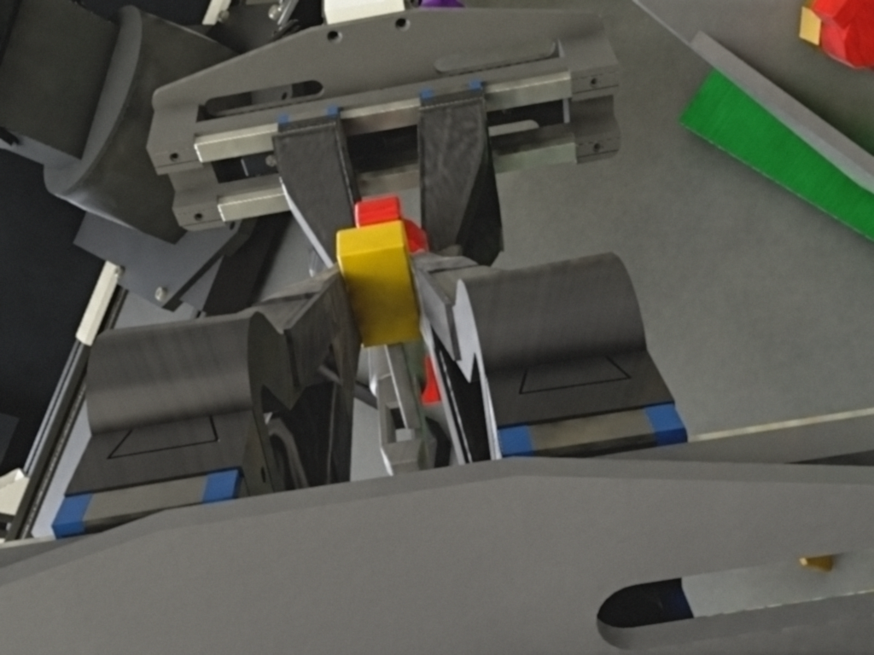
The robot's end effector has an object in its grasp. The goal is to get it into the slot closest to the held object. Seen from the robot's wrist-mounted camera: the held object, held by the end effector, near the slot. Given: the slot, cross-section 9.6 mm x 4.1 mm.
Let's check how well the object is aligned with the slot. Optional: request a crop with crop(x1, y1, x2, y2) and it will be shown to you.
crop(340, 270, 520, 450)
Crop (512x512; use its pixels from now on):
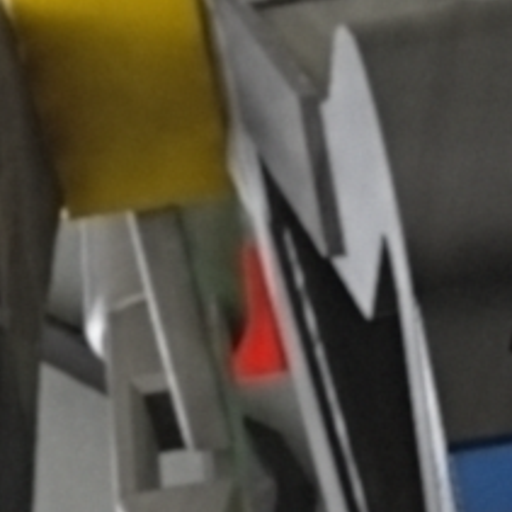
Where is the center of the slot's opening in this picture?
(170, 428)
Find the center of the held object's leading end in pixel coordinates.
(212, 434)
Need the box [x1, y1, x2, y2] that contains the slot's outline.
[136, 373, 205, 486]
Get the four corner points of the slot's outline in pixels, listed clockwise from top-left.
(136, 383), (196, 373), (205, 475), (143, 486)
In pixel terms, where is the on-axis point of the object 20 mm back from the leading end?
(165, 234)
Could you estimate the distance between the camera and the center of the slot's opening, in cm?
21.0 cm
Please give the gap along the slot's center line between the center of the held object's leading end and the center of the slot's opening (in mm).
0.6
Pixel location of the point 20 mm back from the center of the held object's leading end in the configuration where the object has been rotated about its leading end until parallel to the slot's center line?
(163, 244)
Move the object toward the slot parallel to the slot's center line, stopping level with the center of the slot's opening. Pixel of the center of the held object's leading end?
(214, 440)
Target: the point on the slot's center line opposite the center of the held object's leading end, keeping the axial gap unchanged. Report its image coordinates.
(169, 423)
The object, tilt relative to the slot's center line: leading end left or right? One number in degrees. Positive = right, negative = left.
-1
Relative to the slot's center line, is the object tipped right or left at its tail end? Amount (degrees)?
1° right
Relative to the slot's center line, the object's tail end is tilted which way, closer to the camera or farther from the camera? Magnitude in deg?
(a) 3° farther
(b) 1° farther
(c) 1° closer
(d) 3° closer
a
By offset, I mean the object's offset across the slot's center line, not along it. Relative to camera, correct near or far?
Far
